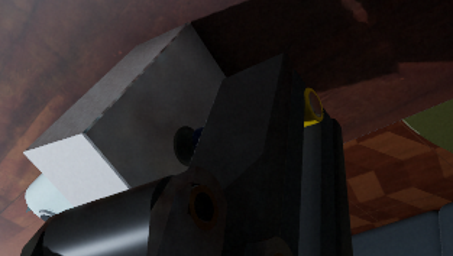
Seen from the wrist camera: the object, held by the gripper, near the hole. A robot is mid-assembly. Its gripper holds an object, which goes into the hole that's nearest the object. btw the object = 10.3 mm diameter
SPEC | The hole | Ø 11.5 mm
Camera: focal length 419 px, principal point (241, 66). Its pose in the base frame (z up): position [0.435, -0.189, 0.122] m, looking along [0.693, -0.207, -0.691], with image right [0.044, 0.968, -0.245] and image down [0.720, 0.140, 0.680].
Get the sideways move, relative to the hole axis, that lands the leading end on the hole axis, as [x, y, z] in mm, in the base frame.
[1.3, 0.8, -1.7]
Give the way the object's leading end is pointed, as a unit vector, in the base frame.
[0.55, -0.83, 0.10]
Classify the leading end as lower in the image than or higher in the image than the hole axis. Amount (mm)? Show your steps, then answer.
Leading end at (198, 144), hole at (188, 146)
Gap along the axis ≈ 6.9 mm
Pushed straight in, it lands at (183, 147)
Its miss has a component of 0.5 px toward the bottom of the picture
Scale that way ≈ 2.92 px/mm
Offset = 0.5 / 2.92 = 0.2 mm
So: lower, 0.2 mm
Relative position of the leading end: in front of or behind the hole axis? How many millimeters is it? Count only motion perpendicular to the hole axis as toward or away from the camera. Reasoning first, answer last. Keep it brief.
Leading end at (198, 144), hole at (188, 146)
Gap along the axis ≈ 6.9 mm
Pushed straight in, it lands at (183, 147)
Its miss has a component of 4.6 px toward the viewer
Scale that way ≈ 2.01 px/mm
Offset = 4.6 / 2.01 = 2.3 mm
So: in front, 2.3 mm
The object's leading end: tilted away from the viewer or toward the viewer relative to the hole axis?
toward
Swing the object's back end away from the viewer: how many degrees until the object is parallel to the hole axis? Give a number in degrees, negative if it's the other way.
-4
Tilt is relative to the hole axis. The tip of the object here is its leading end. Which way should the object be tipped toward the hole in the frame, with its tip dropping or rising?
rising
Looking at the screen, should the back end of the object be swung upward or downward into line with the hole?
downward
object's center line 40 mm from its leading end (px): (303, 108)
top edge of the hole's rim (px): (184, 129)
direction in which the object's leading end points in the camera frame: [-0.81, 0.35, 0.48]
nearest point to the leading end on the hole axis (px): (202, 142)
